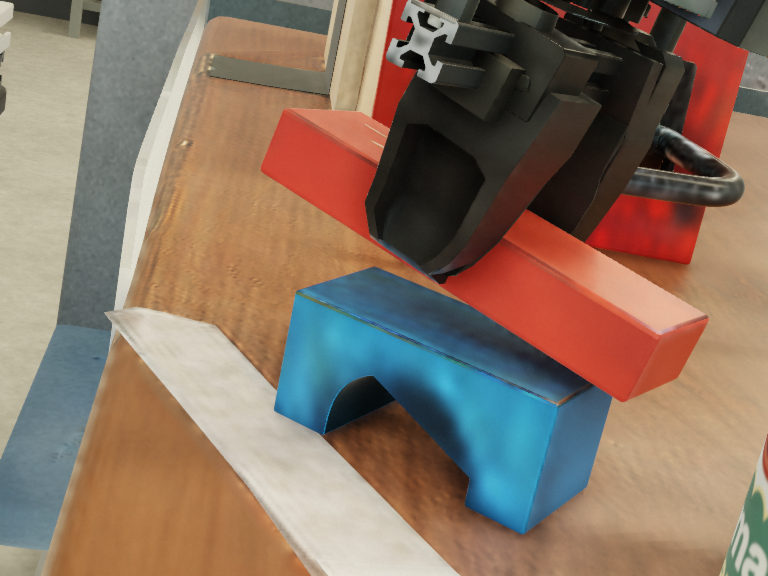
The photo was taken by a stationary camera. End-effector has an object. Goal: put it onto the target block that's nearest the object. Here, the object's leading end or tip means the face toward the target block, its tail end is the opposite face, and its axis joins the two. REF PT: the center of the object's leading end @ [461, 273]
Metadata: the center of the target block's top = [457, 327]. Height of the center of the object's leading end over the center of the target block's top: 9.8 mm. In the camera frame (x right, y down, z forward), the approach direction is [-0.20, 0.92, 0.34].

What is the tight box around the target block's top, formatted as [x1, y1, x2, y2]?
[292, 264, 624, 406]
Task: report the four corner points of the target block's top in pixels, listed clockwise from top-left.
[292, 289], [374, 264], [624, 367], [559, 406]
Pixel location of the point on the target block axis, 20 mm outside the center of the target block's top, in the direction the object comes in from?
[479, 232]
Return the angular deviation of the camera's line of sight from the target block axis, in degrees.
69
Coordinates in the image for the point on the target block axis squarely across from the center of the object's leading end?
[468, 281]
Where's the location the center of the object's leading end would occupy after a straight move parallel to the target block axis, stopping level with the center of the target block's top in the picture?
[451, 318]
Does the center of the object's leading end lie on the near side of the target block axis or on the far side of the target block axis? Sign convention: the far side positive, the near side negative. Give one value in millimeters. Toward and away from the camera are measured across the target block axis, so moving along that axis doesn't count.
4.3
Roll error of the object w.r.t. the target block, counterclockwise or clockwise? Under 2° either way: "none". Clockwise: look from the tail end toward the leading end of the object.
none
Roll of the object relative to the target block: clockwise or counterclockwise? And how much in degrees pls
1° clockwise
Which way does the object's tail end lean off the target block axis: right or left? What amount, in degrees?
11° right
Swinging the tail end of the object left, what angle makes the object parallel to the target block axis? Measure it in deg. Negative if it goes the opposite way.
11
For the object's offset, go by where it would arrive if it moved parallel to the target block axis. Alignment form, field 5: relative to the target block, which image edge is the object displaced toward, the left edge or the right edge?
Left edge
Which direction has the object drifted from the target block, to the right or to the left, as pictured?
It has drifted to the left.
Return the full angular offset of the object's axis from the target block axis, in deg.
11
